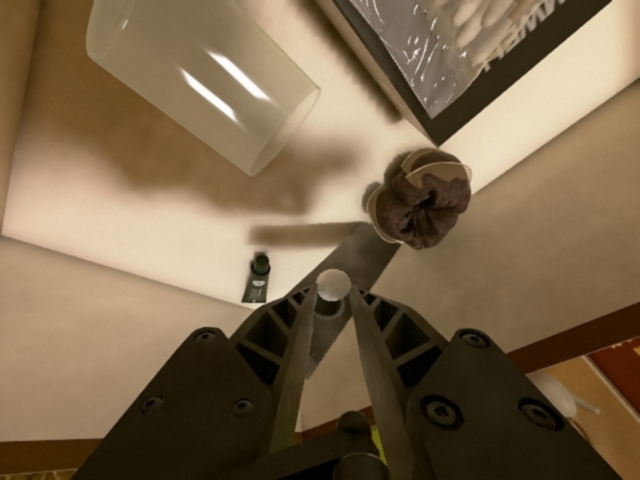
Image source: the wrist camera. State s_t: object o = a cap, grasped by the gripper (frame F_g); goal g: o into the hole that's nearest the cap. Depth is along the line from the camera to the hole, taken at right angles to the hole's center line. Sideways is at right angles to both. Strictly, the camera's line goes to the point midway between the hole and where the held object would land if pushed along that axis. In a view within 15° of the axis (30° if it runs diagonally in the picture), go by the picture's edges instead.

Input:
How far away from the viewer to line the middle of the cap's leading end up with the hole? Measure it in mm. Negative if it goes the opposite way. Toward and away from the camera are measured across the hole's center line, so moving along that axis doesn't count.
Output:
-0.3
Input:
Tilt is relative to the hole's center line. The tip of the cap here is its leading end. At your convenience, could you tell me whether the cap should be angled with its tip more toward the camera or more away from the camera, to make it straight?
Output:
Toward
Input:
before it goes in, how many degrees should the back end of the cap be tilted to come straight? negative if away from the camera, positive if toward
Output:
-34°
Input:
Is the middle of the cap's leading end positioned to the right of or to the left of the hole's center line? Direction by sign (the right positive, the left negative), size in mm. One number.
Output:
-0.4
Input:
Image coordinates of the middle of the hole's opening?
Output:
(324, 300)
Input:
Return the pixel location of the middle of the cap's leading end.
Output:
(330, 285)
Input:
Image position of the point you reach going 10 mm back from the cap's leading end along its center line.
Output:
(335, 284)
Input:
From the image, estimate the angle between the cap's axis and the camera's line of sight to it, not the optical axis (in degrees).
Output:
13 deg
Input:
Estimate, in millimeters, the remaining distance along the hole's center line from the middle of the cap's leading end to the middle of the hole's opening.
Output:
12.6 mm
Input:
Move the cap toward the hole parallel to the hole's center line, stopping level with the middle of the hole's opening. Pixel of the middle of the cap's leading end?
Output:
(323, 299)
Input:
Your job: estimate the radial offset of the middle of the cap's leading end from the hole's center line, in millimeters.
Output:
0.5 mm
